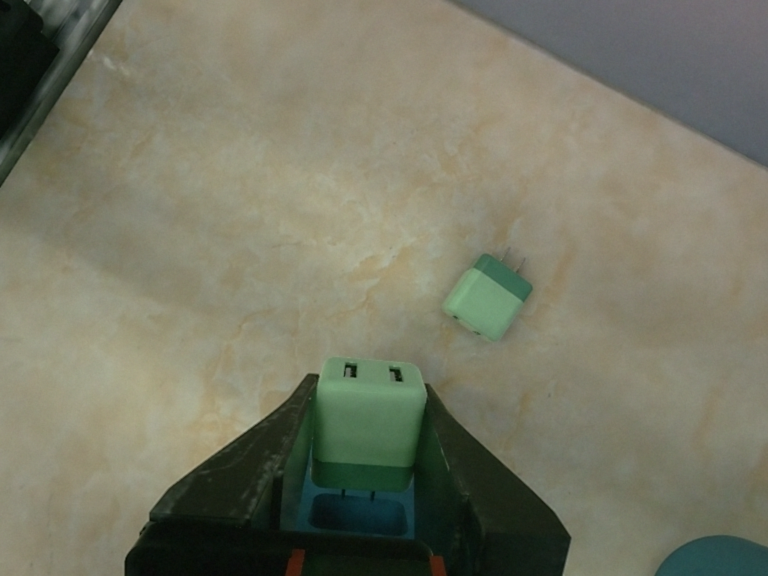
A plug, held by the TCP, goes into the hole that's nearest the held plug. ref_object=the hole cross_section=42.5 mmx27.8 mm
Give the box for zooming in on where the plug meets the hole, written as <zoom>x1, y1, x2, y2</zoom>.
<zoom>250, 246, 580, 576</zoom>
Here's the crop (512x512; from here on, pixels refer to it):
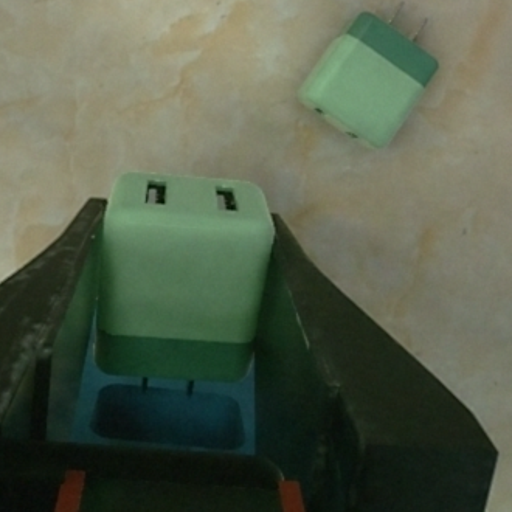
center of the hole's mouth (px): (168, 413)
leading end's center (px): (166, 391)
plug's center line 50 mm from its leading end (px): (186, 236)
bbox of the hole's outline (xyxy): [86, 381, 248, 451]
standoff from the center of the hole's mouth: 6.8 mm
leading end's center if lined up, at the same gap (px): (171, 389)
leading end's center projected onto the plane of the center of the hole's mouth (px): (163, 416)

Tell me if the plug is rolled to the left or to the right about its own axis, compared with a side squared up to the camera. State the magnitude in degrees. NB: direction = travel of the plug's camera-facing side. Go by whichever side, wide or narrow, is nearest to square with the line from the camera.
right, 5°

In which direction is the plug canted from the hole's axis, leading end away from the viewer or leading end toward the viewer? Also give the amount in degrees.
away, 19°

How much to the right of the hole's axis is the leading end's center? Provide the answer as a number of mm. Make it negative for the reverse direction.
-1.5

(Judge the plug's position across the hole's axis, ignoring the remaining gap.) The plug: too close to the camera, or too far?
Too close

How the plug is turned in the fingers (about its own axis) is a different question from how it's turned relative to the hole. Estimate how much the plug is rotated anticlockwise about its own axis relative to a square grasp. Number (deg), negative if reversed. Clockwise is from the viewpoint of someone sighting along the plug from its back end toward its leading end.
1
